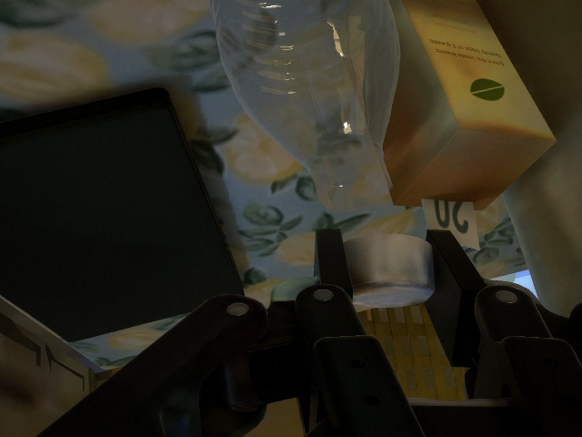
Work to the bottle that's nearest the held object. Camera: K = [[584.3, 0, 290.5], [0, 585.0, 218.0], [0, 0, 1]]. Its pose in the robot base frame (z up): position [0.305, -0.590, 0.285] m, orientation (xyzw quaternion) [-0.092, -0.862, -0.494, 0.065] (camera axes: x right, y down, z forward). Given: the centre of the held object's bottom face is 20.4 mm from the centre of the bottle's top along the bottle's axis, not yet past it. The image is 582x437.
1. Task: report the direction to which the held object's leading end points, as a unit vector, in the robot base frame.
[-0.22, -0.13, -0.97]

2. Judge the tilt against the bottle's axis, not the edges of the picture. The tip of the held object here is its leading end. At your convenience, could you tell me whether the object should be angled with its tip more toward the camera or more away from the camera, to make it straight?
Away

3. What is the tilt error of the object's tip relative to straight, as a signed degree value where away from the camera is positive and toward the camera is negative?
-5°

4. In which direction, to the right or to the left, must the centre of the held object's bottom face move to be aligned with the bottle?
Left

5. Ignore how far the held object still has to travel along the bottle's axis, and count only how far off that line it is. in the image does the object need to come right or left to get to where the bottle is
left

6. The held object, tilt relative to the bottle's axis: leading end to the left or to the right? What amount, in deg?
14° right

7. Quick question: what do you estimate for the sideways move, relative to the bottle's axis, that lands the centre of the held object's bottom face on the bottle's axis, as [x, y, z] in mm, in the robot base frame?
[2.6, -0.1, 0.0]

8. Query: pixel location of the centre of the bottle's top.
(356, 192)

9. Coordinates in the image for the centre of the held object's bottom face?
(383, 249)

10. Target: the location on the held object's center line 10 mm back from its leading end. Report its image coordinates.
(384, 283)

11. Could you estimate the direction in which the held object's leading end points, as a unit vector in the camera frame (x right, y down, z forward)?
[0.01, -0.93, 0.38]

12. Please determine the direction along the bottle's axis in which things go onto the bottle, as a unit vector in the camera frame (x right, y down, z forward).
[-0.20, -0.84, 0.50]

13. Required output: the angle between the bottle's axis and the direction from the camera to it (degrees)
59

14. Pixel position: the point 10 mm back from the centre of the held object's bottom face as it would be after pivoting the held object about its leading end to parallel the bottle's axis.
(393, 280)

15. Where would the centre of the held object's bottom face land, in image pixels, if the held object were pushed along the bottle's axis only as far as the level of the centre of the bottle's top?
(364, 191)
